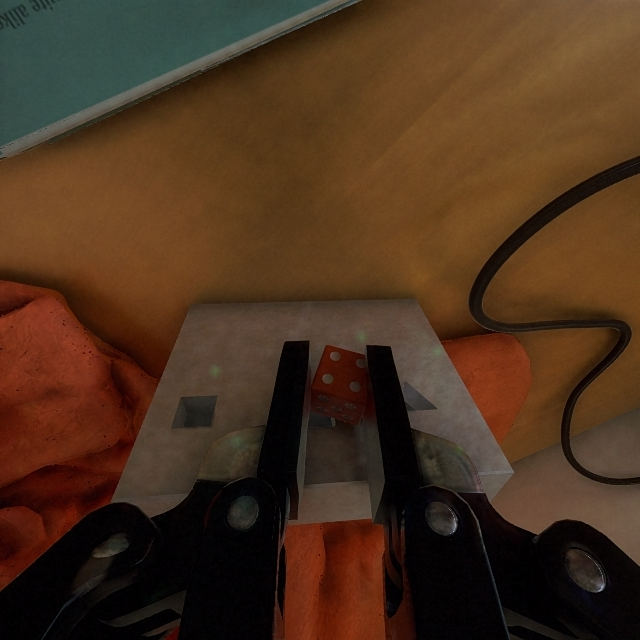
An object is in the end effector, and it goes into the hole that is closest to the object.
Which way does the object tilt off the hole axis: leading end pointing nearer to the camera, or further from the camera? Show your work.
If it were straight, the object would be seen about 39° from end-on
It's seen about 26° from end-on
Its back end leans 39 - 26 = 13° nearer to the camera, so its leading end points further from the camera
Final answer: further

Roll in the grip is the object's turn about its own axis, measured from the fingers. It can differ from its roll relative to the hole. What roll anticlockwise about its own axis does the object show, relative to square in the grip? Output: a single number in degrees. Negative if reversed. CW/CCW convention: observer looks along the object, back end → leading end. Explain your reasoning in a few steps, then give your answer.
Across its leading end, its midline runs from [316, 389] to [364, 403]
Square in the fingers, that would run from [315, 395] to [364, 397]
So it's rolled about 15° clockwise
Final answer: -15

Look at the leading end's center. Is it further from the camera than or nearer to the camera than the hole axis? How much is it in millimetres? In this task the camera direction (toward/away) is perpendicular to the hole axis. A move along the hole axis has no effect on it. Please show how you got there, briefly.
Leading end at [340, 396], hole at [307, 405]
Gap along the axis ≈ 6.5 mm
Pushed straight in, it lands at [338, 409]
Its miss has a component of 2.3 px nearer to the camera
Scale that way ≈ 2.65 px/mm
Offset = 2.3 / 2.65 = 0.9 mm
Final answer: nearer, 0.9 mm

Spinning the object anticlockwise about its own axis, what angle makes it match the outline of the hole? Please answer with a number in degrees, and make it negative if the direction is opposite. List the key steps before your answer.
Across its leading end, its midline runs from [316, 389] to [364, 403]
Matched to the hole, that would run from [315, 397] to [364, 395]
So it's rolled about 21° clockwise
Final answer: 21

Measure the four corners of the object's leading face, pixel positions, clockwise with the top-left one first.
[323, 369], [369, 382], [358, 426], [309, 411]

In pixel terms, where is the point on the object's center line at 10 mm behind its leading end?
[343, 380]

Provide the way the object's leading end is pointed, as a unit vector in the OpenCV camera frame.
[-0.03, 0.63, 0.78]
